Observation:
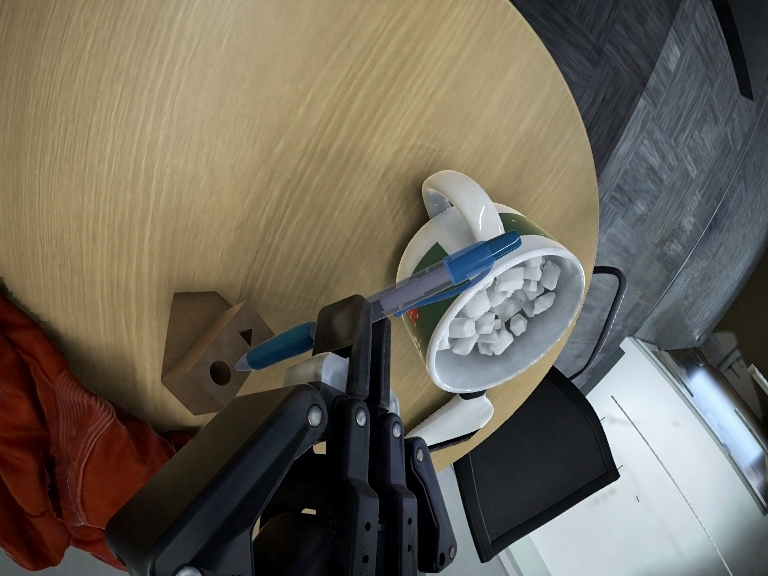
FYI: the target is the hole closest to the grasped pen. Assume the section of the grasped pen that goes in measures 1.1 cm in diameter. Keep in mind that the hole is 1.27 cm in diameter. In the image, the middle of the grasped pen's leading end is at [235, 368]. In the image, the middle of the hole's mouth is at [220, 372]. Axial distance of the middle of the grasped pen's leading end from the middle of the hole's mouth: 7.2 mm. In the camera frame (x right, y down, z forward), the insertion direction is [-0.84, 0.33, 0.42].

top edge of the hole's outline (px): [216, 360]
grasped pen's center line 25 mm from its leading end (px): [269, 353]
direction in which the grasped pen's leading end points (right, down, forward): [-0.85, 0.40, 0.34]
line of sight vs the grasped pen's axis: 43 degrees
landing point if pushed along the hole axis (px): [227, 371]
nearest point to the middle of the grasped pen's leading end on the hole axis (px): [228, 370]
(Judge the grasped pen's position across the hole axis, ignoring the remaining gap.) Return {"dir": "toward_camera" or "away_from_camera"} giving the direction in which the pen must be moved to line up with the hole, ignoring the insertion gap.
{"dir": "toward_camera"}
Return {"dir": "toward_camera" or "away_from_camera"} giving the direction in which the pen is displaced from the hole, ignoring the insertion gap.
{"dir": "away_from_camera"}
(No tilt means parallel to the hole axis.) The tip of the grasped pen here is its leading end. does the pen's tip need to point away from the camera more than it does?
yes
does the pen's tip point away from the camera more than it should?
no
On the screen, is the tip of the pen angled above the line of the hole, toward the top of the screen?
No
